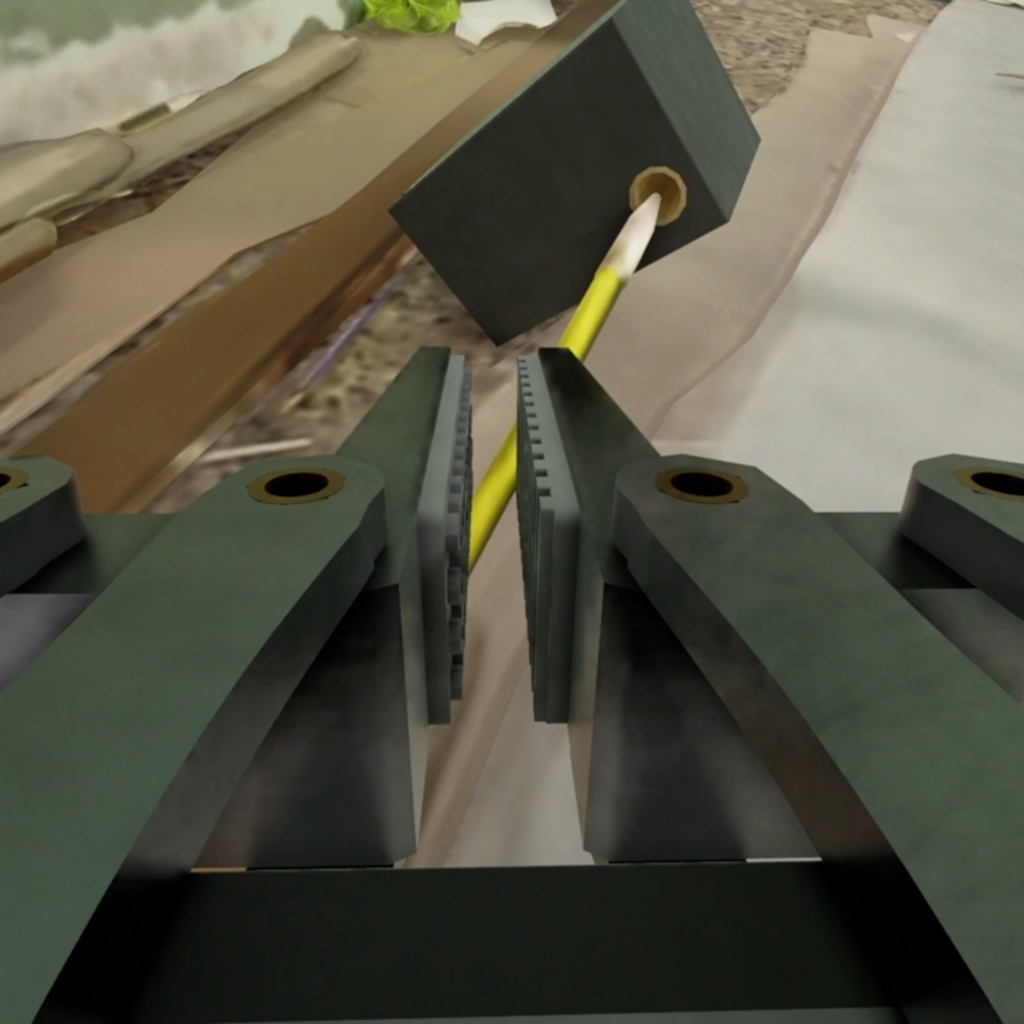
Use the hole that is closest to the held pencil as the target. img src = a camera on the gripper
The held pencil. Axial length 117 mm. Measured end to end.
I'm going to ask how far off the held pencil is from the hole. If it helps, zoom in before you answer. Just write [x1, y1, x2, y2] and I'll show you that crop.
[600, 130, 770, 300]
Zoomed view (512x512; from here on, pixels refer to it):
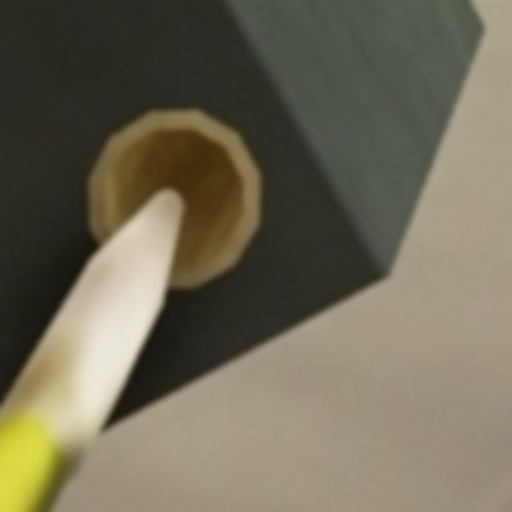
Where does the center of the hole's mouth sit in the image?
[173, 202]
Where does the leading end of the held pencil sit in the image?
[169, 202]
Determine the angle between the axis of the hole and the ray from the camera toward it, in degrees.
26.6
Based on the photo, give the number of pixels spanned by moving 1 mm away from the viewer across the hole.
15.2
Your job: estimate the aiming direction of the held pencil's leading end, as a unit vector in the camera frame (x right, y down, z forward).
[0.43, -0.82, 0.38]
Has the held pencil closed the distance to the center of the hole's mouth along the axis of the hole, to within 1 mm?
Yes
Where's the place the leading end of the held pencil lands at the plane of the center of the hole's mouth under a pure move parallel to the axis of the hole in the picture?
[172, 197]
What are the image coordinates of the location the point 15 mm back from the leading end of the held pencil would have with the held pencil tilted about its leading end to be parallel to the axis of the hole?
[110, 310]
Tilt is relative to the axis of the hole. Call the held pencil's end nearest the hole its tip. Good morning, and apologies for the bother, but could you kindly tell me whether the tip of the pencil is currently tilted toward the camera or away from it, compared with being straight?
Toward
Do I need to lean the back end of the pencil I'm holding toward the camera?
Yes.
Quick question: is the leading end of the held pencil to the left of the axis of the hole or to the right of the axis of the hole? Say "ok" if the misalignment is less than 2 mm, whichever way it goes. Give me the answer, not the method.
ok
